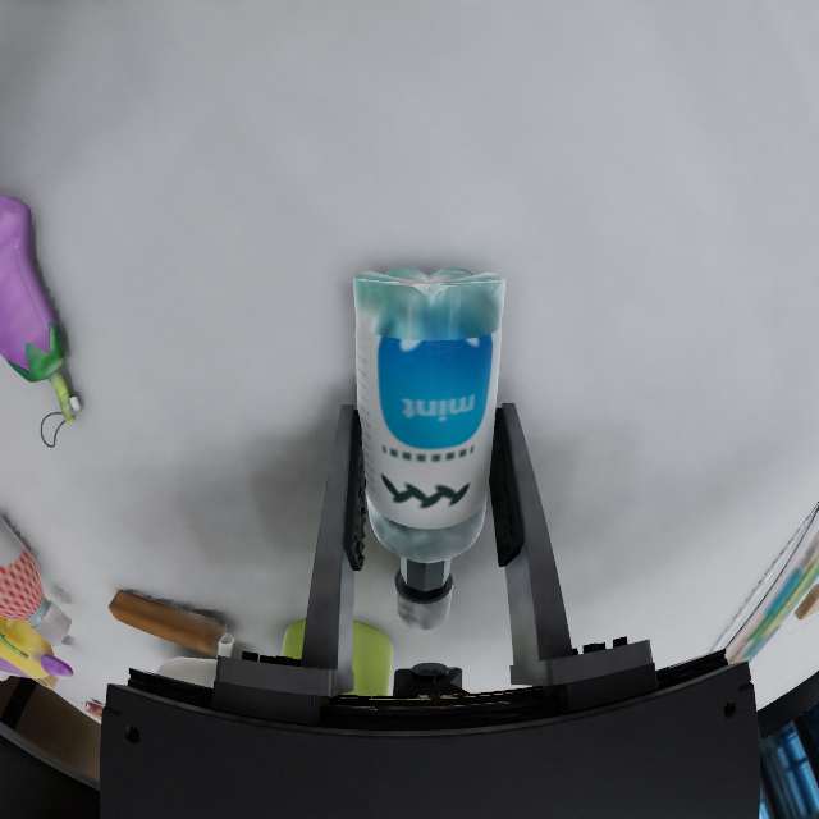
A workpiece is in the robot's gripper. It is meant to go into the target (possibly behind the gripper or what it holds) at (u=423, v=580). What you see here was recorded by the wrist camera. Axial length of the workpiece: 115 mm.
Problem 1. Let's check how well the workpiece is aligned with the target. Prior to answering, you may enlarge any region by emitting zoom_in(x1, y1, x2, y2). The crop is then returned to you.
zoom_in(310, 430, 520, 640)
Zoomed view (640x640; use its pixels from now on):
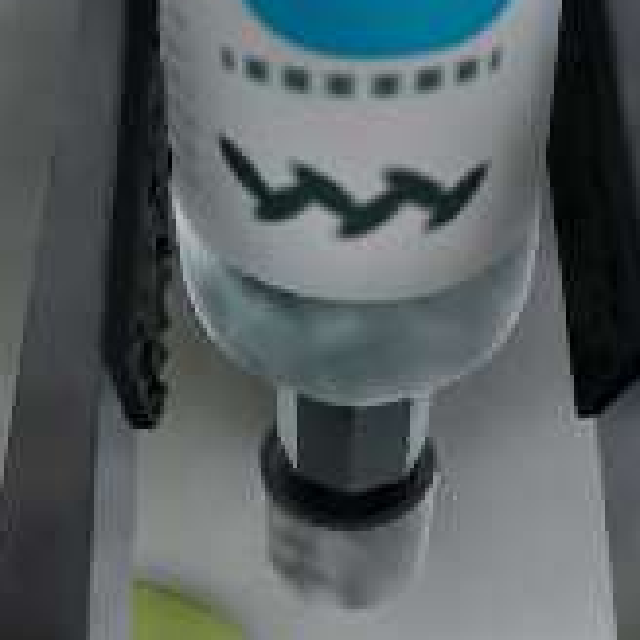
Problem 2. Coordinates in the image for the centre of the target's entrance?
(347, 459)
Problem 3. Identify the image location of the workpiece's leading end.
(352, 437)
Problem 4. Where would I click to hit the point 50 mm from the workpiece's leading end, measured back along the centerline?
(359, 137)
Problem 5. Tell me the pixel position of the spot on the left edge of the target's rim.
(271, 456)
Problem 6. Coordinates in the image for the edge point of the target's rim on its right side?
(424, 461)
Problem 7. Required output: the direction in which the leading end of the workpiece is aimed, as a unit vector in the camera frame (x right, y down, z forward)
[0.01, 0.90, 0.44]
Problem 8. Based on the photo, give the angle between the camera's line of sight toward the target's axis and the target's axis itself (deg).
38°
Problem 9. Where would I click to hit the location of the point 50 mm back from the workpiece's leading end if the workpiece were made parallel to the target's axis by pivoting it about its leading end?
(363, 146)
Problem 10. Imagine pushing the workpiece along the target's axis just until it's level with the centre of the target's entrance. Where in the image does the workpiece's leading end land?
(351, 470)
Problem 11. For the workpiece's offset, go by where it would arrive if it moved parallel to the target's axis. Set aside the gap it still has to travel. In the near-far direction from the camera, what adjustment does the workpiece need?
Move it farther from the camera.
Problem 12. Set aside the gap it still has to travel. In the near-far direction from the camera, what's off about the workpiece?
It's too near the camera.
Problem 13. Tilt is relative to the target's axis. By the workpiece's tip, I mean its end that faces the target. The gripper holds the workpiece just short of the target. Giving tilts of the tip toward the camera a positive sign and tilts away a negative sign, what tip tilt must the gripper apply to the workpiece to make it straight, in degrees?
-2°
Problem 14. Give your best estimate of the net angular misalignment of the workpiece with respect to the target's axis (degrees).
2°
